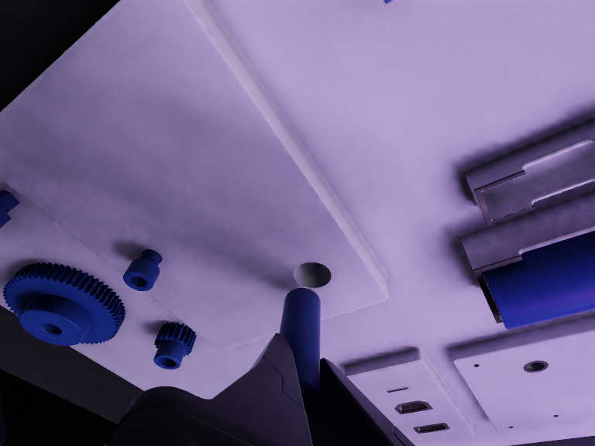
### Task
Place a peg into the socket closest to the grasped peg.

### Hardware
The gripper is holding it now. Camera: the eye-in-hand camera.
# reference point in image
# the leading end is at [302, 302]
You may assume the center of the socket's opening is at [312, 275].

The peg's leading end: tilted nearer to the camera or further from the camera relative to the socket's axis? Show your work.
Leading end at [302, 302]
30 mm back along its center line: [297, 352]
If it were straight, that would be at [297, 366]
The difference has a component of 11.1 px nearer to the camera
At about 1.44 px/mm, that's 11.1 / 1.44 = 7.7 mm
Its back end leans asin(7.7 / 30) = 15° that way, so its leading end points further from the camera
Answer: further
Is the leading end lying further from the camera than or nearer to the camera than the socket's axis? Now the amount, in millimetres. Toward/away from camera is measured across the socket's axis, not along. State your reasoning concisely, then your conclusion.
Leading end at [302, 302], socket at [312, 275]
Gap along the axis ≈ 10.2 mm
Pushed straight in, it lands at [304, 284]
Its miss has a component of 9.6 px further from the camera
Scale that way ≈ 1.47 px/mm
Offset = 9.6 / 1.47 = 6.5 mm
Answer: 6.5 mm further
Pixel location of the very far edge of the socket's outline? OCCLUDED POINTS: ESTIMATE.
[311, 288]
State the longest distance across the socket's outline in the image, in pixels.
37
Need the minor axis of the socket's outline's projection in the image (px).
25
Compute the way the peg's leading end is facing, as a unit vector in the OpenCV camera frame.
[0.07, -0.41, 0.91]
